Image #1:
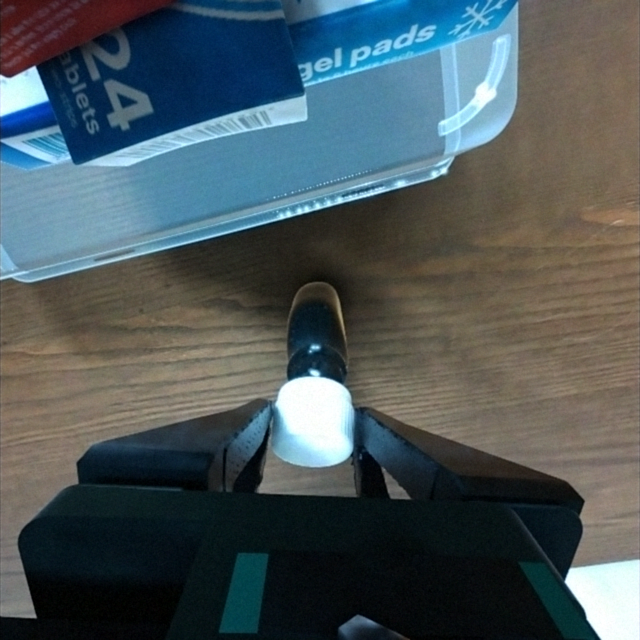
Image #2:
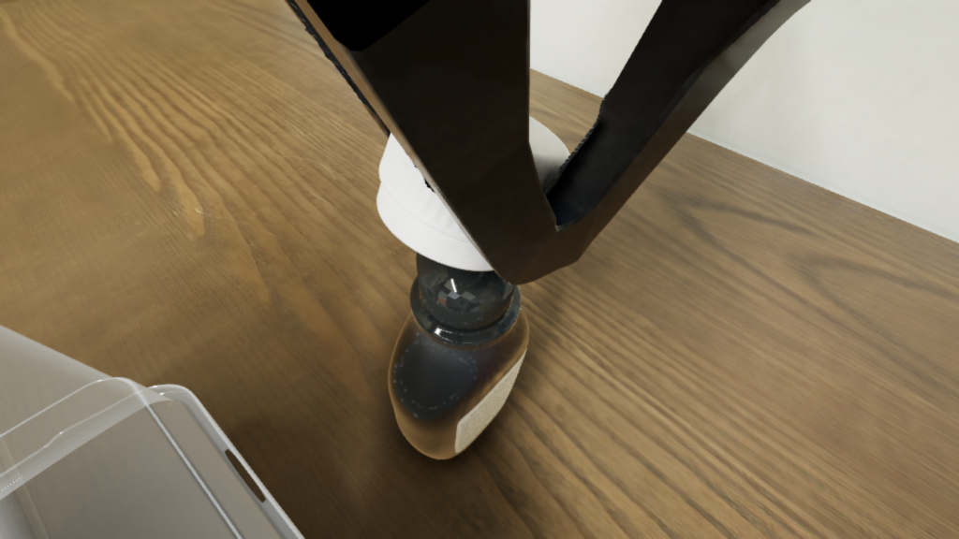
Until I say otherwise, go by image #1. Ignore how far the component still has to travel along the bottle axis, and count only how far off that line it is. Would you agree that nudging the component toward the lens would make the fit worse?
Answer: Yes

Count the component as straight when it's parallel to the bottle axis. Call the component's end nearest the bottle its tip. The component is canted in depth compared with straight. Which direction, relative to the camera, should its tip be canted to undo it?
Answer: Away from the camera

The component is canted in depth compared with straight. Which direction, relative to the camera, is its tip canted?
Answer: Toward the camera
